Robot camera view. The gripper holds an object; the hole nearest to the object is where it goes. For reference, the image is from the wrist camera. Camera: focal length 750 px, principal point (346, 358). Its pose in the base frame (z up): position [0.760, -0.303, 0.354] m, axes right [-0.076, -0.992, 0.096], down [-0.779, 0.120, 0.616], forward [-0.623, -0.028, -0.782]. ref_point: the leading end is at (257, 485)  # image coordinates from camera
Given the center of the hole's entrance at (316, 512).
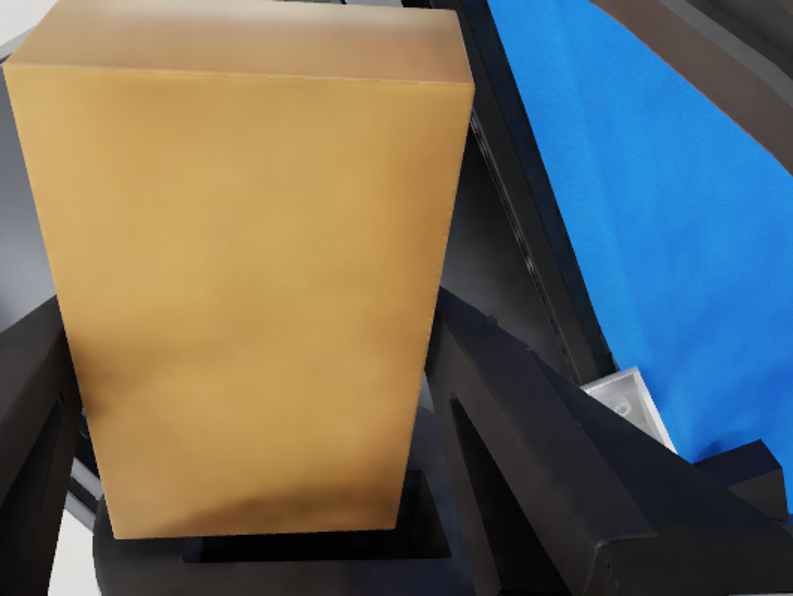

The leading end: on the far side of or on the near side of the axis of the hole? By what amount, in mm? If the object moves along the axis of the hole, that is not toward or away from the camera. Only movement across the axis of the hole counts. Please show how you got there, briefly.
Leading end at (257, 485), hole at (316, 512)
Gap along the axis ≈ 10.0 mm
Pushed straight in, it lands at (256, 513)
Its miss has a component of 4.5 px to the near side
Scale that way ≈ 3.14 px/mm
Offset = 4.5 / 3.14 = 1.4 mm
Answer: near side, 1.4 mm

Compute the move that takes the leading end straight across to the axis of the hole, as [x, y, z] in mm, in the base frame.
[-2.6, -14.7, -0.1]

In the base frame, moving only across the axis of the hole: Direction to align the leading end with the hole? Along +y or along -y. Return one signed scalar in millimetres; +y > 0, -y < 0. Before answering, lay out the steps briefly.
Move right ≈ 14.8 mm, along [-0.17, -0.98, 0.09]
Move to the far side ≈ 1.4 mm, along [-0.02, -0.09, -1.00]
y: 14.8 × -0.98 + 1.4 × -0.09 = -14.6 mm
Answer: -14.6

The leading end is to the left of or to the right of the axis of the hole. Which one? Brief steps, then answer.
Leading end at (257, 485), hole at (316, 512)
Gap along the axis ≈ 10.0 mm
Pushed straight in, it lands at (256, 513)
Its miss has a component of 60.1 px left
Scale that way ≈ 4.05 px/mm
Offset = 60.1 / 4.05 = 14.8 mm
Answer: left

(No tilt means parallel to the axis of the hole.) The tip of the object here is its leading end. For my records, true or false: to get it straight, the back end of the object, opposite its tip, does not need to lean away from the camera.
False

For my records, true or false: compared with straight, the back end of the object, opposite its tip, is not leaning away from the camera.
True

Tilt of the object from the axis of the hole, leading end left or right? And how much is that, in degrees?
right, 1°

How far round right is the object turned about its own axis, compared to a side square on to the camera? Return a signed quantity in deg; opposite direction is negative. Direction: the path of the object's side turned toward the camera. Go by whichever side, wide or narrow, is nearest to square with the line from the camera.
1

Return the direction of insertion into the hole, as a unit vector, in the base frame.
[-0.98, 0.17, 0.00]
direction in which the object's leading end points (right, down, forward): [-0.08, 0.73, 0.67]
